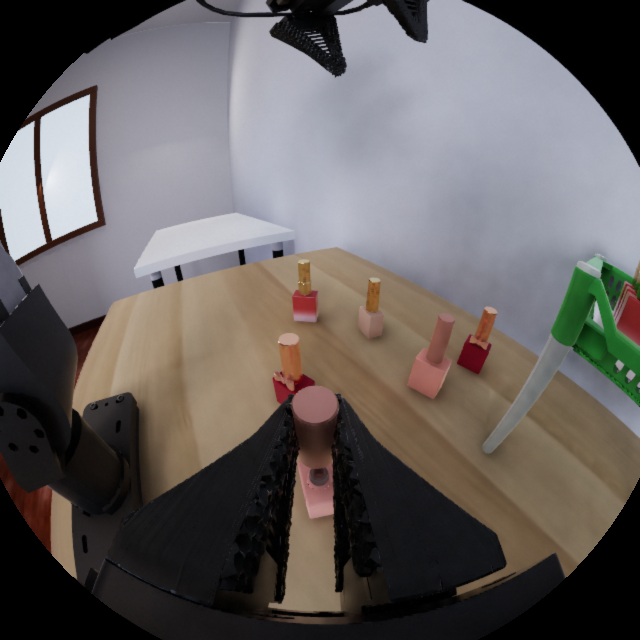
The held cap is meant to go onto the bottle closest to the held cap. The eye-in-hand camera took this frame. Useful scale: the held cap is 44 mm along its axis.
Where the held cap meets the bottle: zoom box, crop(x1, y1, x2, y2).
crop(240, 380, 370, 510)
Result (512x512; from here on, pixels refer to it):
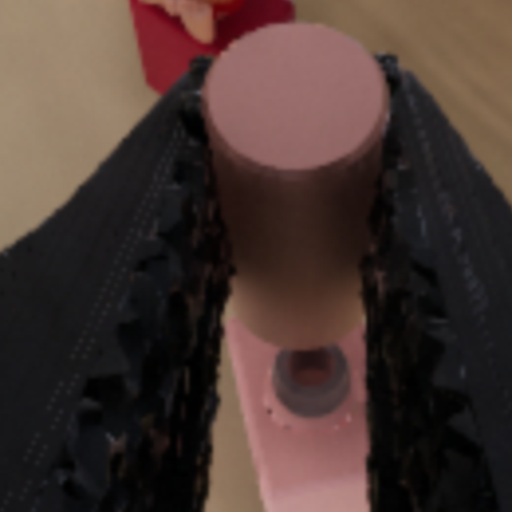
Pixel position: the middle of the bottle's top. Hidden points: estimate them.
x=310, y=365
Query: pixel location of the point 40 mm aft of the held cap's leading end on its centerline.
x=295, y=117
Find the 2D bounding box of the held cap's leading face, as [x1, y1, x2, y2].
[227, 219, 373, 349]
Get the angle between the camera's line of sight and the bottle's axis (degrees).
22°
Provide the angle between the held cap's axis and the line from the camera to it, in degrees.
21°
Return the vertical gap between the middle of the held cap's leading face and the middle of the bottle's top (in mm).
27.6 mm
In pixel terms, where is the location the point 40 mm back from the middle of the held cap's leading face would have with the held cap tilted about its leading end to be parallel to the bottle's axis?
x=288, y=75
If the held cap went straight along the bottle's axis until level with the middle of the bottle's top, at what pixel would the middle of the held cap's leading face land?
x=305, y=367
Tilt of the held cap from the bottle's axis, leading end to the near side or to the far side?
far side
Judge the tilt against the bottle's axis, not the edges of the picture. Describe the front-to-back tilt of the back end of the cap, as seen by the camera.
Leaning toward the camera
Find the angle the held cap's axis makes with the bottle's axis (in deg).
6°
